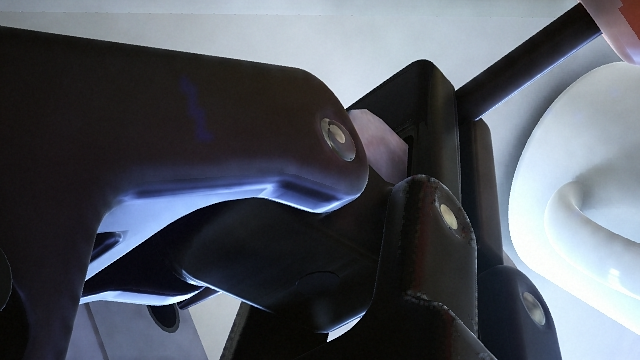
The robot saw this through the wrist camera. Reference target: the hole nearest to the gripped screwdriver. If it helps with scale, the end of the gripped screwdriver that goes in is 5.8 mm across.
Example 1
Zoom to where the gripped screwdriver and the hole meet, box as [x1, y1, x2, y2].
[130, 260, 230, 360]
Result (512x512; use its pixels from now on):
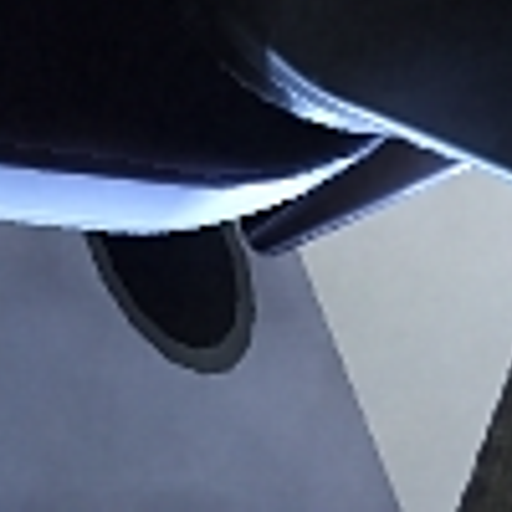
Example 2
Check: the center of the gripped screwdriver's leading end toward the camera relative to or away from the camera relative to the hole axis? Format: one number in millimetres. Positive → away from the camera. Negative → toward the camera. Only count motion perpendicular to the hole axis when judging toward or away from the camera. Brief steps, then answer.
Leading end at [260, 234], hole at [166, 242]
Gap along the axis ≈ 1.5 mm
Pushed straight in, it lands at [226, 251]
Its miss has a component of 49.5 px away from the camera
Scale that way ≈ 13.64 px/mm
Offset = 49.5 / 13.64 = 3.6 mm
=> 3.6
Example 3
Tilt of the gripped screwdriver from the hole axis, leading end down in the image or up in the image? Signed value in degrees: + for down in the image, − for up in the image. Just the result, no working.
6
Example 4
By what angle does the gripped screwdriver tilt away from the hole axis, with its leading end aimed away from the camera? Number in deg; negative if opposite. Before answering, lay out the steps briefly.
If it were straight, the gripped screwdriver would be seen about 62° from end-on
It's seen about 56° from end-on
Its tail end leans 62 - 56 = 6° toward the camera, so its leading end points away from the camera
=> 6
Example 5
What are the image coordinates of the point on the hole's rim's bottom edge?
[219, 346]
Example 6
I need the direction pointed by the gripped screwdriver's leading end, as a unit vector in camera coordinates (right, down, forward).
[-0.76, 0.55, 0.35]
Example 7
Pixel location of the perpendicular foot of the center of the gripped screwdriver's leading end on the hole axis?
[200, 224]
